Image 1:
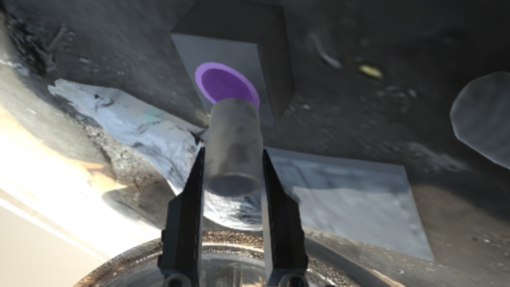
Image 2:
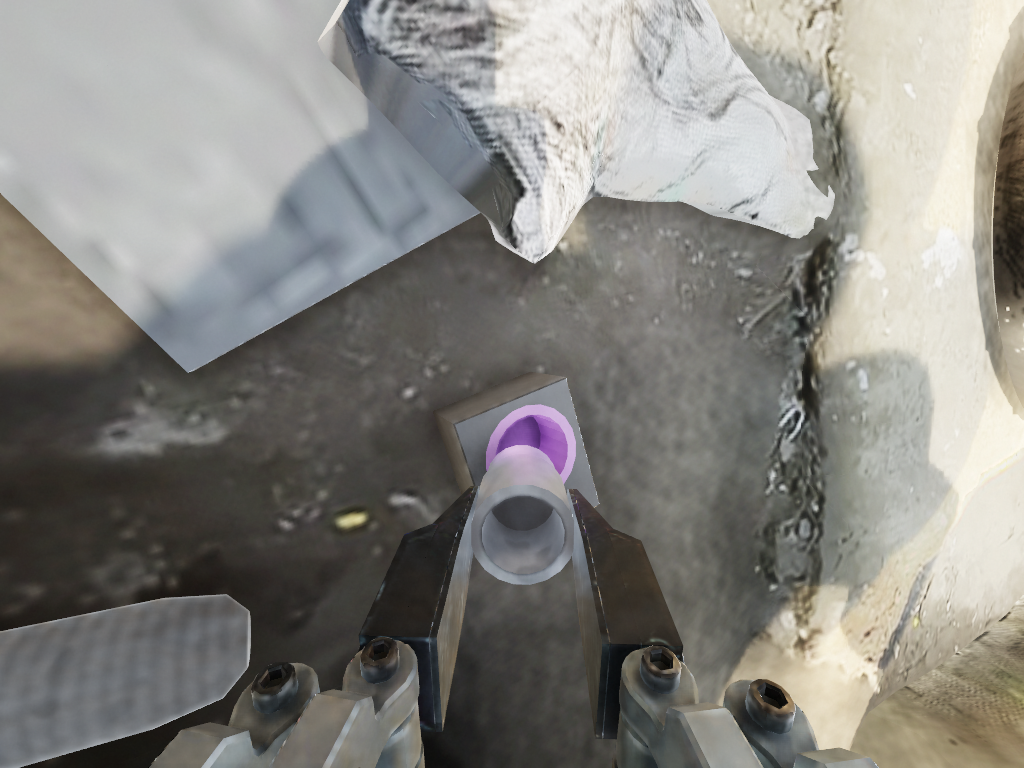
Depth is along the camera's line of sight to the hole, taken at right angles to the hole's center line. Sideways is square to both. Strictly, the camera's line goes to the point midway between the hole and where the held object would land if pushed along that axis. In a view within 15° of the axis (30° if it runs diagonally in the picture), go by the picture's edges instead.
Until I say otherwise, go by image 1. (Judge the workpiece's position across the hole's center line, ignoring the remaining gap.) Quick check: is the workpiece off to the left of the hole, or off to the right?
It's off to the right.
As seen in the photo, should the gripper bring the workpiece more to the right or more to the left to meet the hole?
It should bring it more to the left.
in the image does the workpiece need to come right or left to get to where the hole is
left
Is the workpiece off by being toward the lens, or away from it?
Toward the lens, 7 mm.
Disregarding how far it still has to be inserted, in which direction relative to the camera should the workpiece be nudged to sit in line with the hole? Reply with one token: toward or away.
away
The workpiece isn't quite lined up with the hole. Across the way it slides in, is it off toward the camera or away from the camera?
toward
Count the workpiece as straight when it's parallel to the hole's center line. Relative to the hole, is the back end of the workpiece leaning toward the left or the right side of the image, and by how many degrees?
Toward the right side, 23 degrees
